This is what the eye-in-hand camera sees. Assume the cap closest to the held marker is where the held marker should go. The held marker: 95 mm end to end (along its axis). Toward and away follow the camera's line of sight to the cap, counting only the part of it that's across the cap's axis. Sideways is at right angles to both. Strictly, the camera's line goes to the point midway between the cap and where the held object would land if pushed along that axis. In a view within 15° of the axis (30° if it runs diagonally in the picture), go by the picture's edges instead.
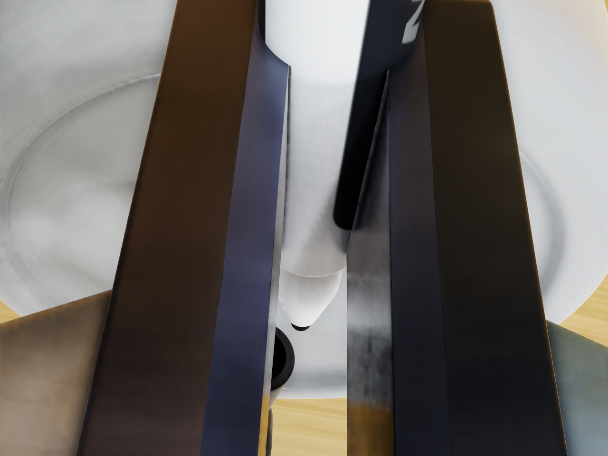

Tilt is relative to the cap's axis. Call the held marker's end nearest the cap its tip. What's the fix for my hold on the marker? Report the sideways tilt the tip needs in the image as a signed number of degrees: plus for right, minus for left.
-10°
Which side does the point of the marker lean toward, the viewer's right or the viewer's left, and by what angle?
The viewer's right, 10°
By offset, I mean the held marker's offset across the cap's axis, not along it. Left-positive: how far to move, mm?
3.0 mm
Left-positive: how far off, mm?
-3.0 mm
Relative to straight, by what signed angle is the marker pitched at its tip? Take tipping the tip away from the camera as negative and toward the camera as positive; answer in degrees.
-9°
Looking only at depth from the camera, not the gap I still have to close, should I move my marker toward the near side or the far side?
Toward the near side.
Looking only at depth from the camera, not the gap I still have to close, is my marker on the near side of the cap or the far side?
It's on the far side.
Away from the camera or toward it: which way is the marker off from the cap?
away
